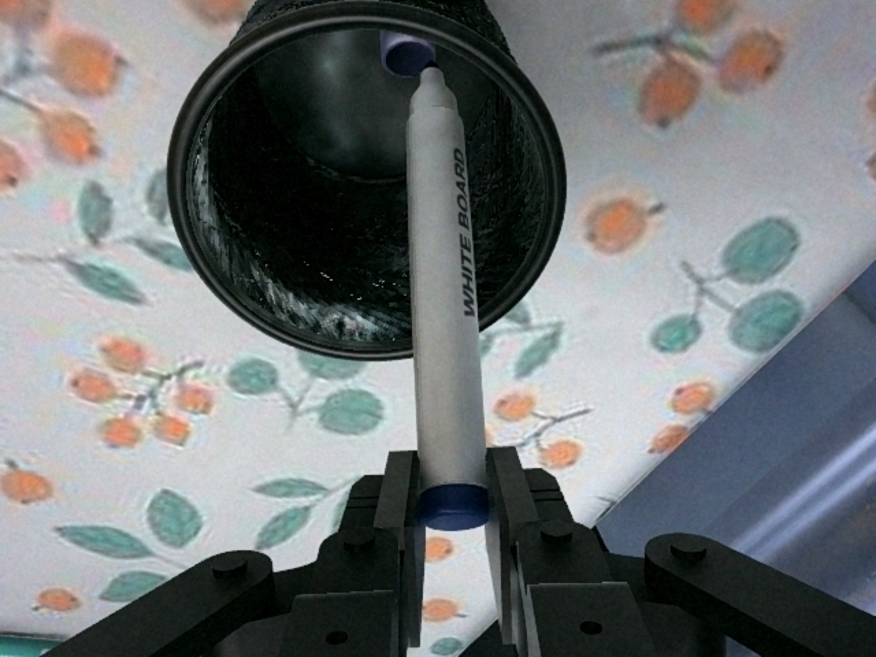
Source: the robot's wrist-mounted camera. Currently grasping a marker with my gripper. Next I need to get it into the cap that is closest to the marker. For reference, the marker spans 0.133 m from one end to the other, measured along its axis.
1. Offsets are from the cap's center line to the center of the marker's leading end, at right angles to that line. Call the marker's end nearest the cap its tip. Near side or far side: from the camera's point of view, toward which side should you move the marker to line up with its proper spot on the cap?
Far side
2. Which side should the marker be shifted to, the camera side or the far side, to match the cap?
The far side, 2.9 mm.
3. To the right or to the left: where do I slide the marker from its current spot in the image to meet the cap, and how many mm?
To the left, 6.3 mm
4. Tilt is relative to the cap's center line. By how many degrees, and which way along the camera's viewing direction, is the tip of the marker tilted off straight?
10.9° away from the camera
